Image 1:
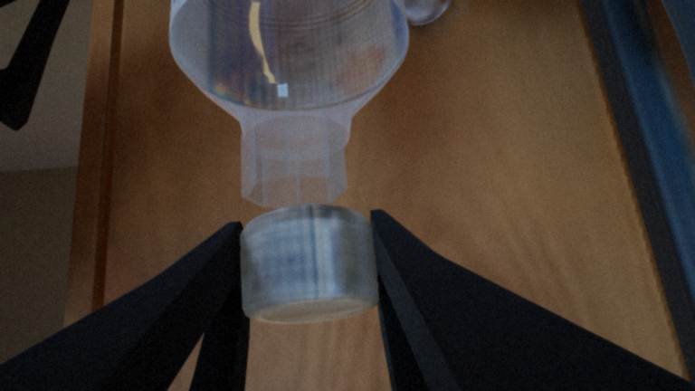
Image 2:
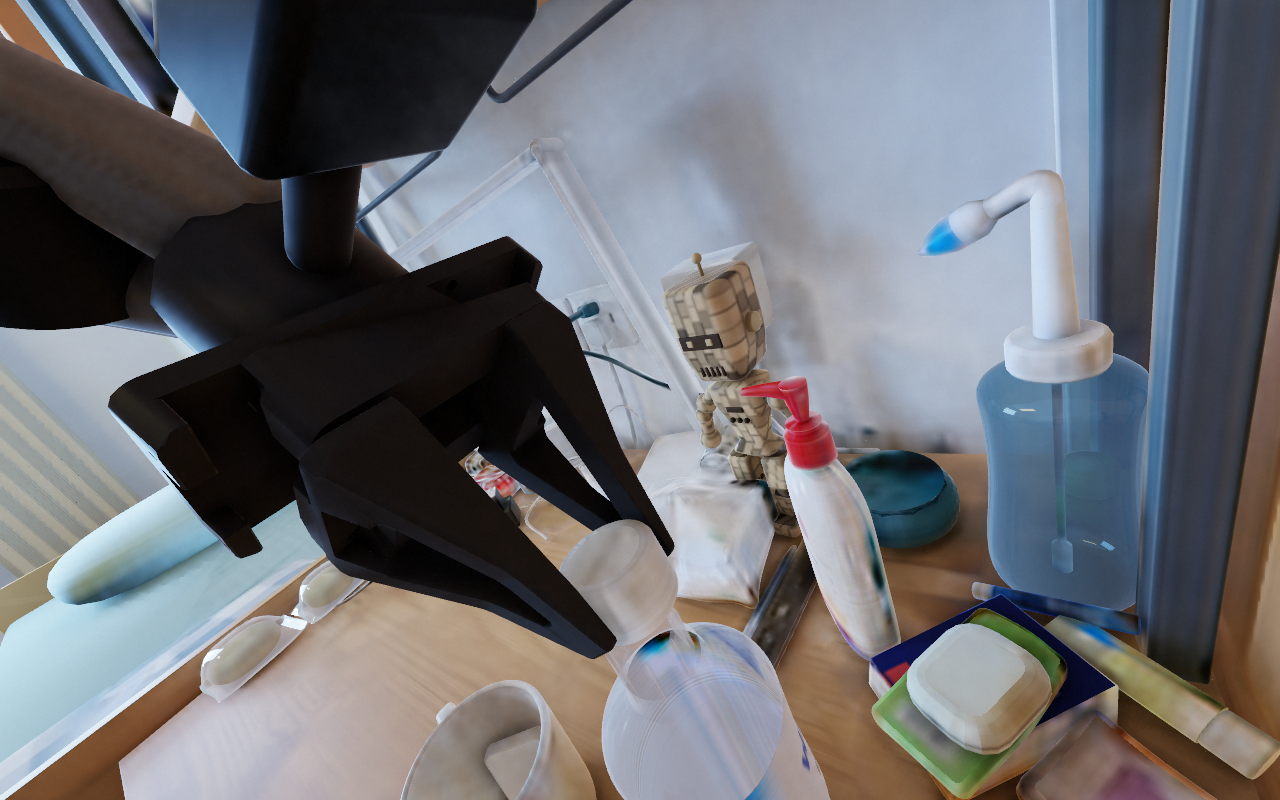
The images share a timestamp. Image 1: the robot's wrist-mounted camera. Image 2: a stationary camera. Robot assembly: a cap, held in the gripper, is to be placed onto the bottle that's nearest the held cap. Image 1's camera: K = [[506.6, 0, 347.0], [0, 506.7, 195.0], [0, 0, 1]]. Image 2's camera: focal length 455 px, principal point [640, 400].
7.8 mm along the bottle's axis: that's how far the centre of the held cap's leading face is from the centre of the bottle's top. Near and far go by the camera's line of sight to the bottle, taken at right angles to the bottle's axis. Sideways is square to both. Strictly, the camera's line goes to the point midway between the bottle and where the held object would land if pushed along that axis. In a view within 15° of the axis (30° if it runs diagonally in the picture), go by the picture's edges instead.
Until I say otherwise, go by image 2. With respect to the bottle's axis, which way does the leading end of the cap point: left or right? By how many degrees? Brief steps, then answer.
Leading end at [633, 604]
10 mm back along its center line: [618, 578]
If it were straight, that would be at [619, 579]
The difference has a component of 0.9 px left
At about 3.75 px/mm, that's 0.9 / 3.75 = 0.2 mm
Its tail end leans asin(0.2 / 10) = 1° that way, so its leading end points right
So: Right, 1°
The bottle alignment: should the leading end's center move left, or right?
Left
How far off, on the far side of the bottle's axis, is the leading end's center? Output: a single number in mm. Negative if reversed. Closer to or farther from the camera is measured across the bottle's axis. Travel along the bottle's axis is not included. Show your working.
Image 2: leading end at [633, 604], bottle at [638, 629]
Image 1: leading end at [306, 225], bottle at [294, 193]
Let g be the gap along the axis, d the offset away from image 2's camera, and s the offset to the right in image 2
s ≈ 2.2 mm
In image 2 it looks 6.1 mm out along the axis: 0.7 g + 0.72 d - 0.01 s = 6.1
In image 1 it looks 7.4 mm out along the axis: 0.94 g - 0.3 d + 0.15 s = 7.4
Solving: g = 7.8 mm, d = 0.9 mm
So: 0.9
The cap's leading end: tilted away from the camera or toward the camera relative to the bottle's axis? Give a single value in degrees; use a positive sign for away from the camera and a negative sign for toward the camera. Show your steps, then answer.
Leading end at [633, 604]
10 mm back along its center line: [618, 578]
If it were straight, that would be at [619, 579]
The difference has a component of 1.7 px away from the camera
At about 2.46 px/mm, that's 1.7 / 2.46 = 0.7 mm
Its tail end leans asin(0.7 / 10) = 4° that way, so its leading end points toward the camera
So: -4
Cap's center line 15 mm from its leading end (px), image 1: [311, 292]
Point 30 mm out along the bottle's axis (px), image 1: [300, 328]
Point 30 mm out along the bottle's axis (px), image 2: [595, 553]
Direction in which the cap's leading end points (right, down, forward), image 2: [0.42, 0.85, 0.32]
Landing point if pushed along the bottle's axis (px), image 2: [643, 622]
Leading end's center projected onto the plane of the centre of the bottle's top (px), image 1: [304, 193]
